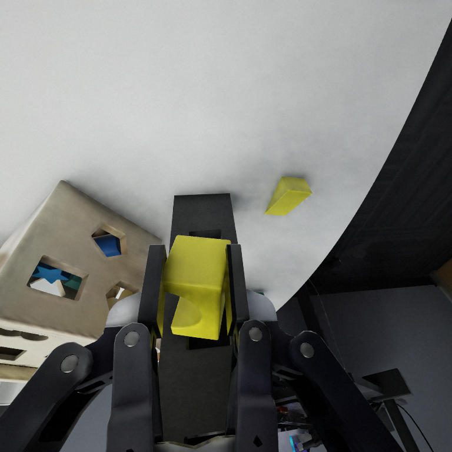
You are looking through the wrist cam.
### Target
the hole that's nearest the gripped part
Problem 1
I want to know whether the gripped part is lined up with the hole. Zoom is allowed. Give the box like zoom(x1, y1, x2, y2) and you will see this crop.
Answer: zoom(90, 210, 270, 390)
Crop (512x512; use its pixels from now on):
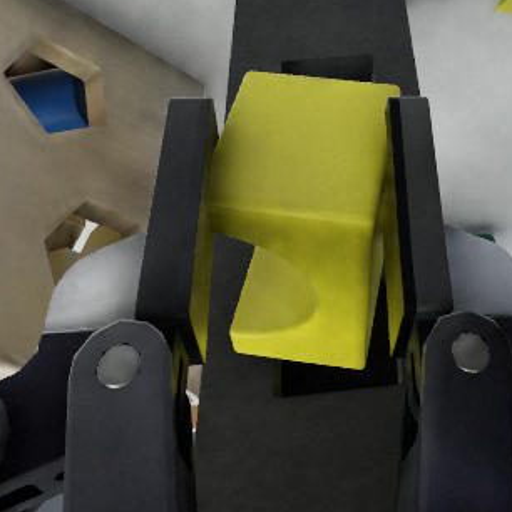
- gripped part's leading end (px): [314, 296]
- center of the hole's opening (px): [337, 322]
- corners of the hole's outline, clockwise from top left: [275, 266], [392, 257], [406, 386], [272, 397]
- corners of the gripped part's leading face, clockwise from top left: [270, 228], [386, 245], [365, 374], [233, 353]
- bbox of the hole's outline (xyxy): [272, 257, 406, 397]
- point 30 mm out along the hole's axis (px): [332, 269]
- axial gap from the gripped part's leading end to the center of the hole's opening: 19.0 mm
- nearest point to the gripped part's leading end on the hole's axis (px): [334, 290]
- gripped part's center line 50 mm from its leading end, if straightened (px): [298, 178]
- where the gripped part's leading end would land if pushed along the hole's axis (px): [318, 328]
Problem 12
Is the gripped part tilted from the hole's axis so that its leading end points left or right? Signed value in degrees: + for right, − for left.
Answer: -1.2
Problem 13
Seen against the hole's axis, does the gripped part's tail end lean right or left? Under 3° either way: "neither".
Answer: neither
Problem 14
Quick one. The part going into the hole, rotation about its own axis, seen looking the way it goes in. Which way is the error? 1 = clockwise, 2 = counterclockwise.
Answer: 1
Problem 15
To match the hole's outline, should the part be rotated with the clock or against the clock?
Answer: against
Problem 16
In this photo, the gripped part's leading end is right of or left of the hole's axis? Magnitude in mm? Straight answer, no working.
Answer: left, 4.8 mm
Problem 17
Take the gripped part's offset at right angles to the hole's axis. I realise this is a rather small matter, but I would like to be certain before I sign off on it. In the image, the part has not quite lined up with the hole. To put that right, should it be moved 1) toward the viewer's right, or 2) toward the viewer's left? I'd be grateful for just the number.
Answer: 1
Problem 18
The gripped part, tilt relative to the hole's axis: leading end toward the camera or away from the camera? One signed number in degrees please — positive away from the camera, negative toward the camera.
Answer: -1.5
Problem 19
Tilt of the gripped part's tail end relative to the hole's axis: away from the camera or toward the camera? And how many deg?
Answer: away, 1.5°
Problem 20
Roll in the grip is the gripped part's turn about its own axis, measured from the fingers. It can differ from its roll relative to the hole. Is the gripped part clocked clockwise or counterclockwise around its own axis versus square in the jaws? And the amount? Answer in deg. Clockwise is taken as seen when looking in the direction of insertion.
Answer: clockwise, 12.8°
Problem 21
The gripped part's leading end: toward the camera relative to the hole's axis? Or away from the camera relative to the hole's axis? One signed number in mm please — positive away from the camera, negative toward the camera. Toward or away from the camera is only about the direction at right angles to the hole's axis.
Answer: -0.6
